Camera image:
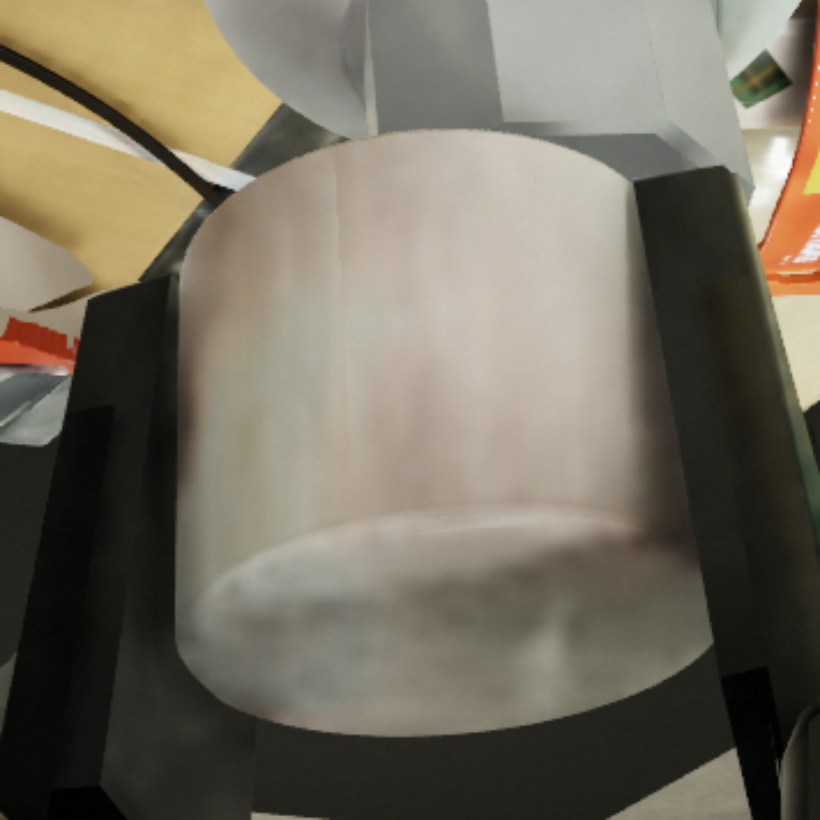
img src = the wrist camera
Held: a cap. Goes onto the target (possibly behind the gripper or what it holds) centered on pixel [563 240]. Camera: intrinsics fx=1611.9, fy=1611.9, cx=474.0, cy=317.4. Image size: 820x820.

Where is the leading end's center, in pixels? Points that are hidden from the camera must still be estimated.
[426, 283]

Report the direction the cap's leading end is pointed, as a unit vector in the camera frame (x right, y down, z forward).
[-0.09, -0.83, 0.54]

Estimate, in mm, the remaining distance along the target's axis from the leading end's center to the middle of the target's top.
4.1 mm

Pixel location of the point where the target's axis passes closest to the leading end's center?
[571, 288]

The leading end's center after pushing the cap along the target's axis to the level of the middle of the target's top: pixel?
[421, 234]

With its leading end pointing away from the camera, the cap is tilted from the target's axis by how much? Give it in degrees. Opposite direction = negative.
-1

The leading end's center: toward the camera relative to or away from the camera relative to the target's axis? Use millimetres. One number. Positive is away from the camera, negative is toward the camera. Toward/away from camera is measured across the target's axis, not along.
-2.8

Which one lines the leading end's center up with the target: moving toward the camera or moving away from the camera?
away

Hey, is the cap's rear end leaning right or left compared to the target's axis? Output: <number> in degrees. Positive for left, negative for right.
1
